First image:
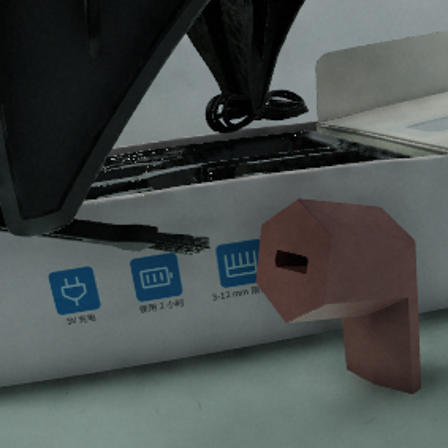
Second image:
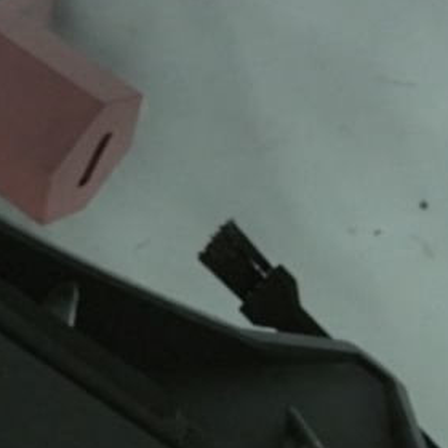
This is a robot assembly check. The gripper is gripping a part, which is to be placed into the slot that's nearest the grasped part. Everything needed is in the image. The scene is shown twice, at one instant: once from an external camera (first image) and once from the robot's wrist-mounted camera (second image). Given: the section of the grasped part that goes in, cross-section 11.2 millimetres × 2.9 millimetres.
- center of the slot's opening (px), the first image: x=290, y=261
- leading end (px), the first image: x=203, y=246
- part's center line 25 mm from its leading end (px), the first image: x=92, y=232
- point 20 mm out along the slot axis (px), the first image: x=225, y=261
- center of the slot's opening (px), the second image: x=94, y=160
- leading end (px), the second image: x=210, y=236
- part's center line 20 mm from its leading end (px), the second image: x=287, y=316
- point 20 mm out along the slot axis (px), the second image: x=178, y=218
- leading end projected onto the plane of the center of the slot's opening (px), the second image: x=90, y=153
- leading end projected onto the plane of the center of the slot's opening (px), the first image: x=298, y=248
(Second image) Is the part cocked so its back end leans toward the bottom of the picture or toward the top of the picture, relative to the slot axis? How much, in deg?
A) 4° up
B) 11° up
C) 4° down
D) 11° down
D
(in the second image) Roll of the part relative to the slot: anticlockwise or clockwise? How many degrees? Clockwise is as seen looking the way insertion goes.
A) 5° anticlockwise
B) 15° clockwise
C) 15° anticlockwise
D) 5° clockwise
C
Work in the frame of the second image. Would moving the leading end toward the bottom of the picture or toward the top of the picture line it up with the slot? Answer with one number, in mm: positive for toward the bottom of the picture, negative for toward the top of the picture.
0.7
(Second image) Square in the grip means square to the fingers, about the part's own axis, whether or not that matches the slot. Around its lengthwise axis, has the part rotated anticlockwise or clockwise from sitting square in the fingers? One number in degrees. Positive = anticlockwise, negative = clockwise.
15
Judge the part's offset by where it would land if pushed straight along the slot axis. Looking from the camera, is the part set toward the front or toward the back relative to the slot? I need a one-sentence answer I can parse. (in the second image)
It is set toward the front.
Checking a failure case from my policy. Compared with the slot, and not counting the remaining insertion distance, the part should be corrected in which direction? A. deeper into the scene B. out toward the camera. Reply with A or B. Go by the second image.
A
